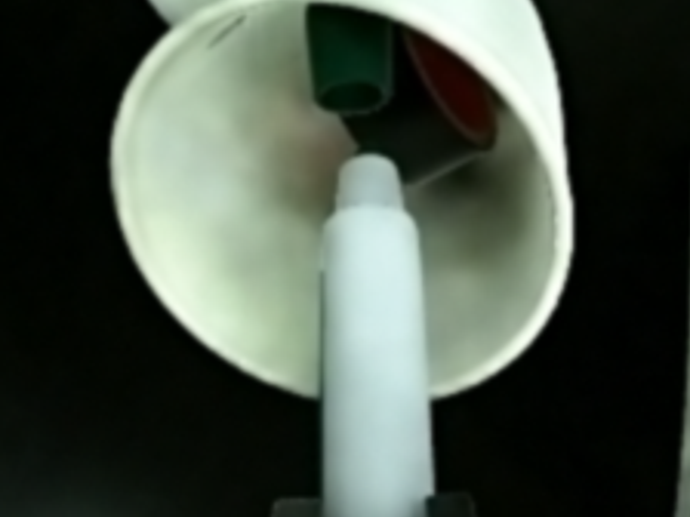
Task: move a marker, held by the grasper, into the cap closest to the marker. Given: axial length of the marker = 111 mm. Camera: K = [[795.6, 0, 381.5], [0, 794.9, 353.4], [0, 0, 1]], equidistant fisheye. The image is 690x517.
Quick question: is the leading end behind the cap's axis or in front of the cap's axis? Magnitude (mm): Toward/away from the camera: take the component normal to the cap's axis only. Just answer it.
4 mm in front

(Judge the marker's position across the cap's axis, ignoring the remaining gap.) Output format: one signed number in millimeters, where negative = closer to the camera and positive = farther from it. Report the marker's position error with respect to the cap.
-4

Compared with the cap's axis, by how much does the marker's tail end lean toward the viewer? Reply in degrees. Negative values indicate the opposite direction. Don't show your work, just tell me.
17

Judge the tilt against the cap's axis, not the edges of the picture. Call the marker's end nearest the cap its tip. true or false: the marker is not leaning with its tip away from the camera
false
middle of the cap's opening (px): [352, 97]
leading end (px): [368, 144]
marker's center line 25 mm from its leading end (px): [370, 248]
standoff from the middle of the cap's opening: 13 mm
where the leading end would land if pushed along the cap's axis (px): [366, 89]
